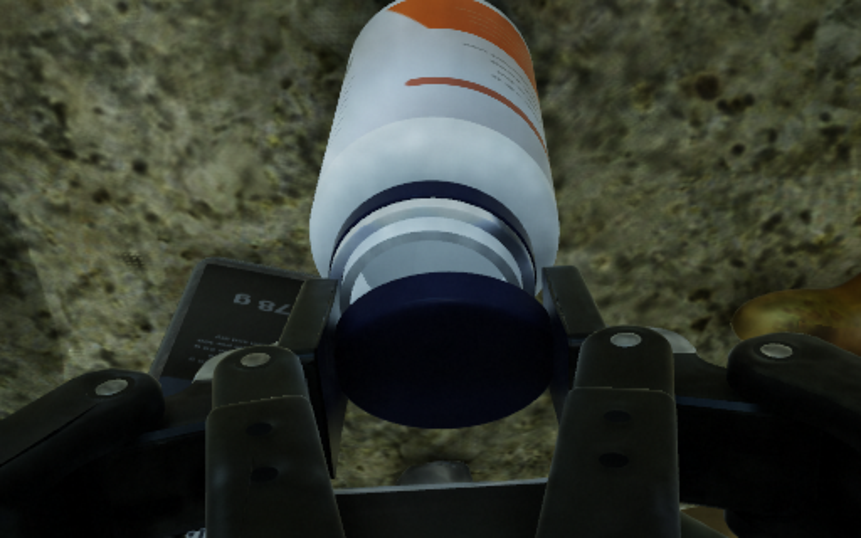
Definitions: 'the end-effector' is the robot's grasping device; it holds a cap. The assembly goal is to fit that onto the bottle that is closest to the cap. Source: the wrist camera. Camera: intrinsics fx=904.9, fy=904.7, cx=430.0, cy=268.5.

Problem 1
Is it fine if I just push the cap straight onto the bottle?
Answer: No. Tilt the cap's tail end 3° left and 14° towards the camera, pivoting on its leading end. Move the cap 0.002 m left and 0.003 m towards the camera. Then push it straight on.
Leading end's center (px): [444, 342]
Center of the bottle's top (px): [431, 308]
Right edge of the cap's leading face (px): [553, 340]
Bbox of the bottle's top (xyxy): [338, 230, 524, 376]
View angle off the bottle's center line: 38°
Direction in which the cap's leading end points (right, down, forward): [-0.02, -0.76, 0.65]
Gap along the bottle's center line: 0.006 m
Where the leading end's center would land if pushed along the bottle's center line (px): [444, 320]
